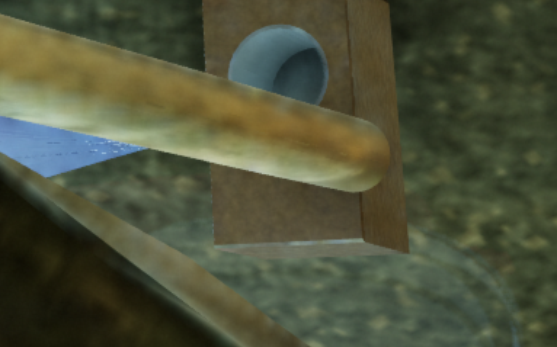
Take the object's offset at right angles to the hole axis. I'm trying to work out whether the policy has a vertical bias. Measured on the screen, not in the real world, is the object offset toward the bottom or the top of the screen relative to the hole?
Bottom
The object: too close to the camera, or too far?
Too close
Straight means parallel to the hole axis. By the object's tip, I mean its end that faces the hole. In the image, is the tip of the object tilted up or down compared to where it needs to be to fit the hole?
up
